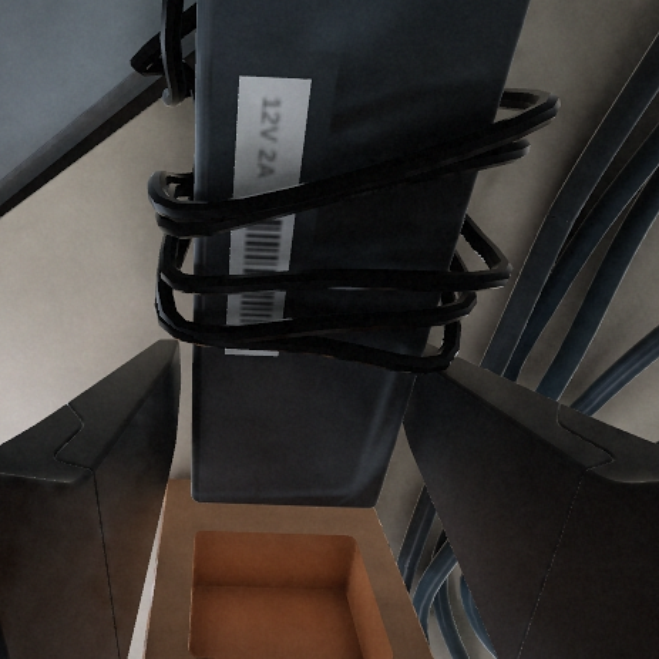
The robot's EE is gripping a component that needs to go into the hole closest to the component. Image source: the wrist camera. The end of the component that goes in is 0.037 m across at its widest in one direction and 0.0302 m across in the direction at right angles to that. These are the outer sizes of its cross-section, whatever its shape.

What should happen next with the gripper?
Tilt the component's tail end 12° further from the camera, pivoting on its leading end. Shift the component 4.1 mm to the right and 10.5 mm nearer to the camera. Then push it straight in.

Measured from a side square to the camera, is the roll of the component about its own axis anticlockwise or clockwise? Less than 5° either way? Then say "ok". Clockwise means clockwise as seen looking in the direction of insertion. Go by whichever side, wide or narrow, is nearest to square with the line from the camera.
Anticlockwise

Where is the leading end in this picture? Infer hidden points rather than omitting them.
(278, 452)

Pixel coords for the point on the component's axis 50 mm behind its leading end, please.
(307, 243)

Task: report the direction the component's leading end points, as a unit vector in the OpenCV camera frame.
[-0.04, 0.84, 0.54]

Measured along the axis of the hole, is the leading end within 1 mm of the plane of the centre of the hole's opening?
No

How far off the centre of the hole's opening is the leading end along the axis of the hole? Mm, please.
27.4 mm

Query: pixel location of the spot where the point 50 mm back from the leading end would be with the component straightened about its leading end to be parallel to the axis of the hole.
(302, 225)

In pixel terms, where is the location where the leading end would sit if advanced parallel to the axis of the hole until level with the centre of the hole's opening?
(268, 549)

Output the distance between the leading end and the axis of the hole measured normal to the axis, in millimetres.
11.3 mm
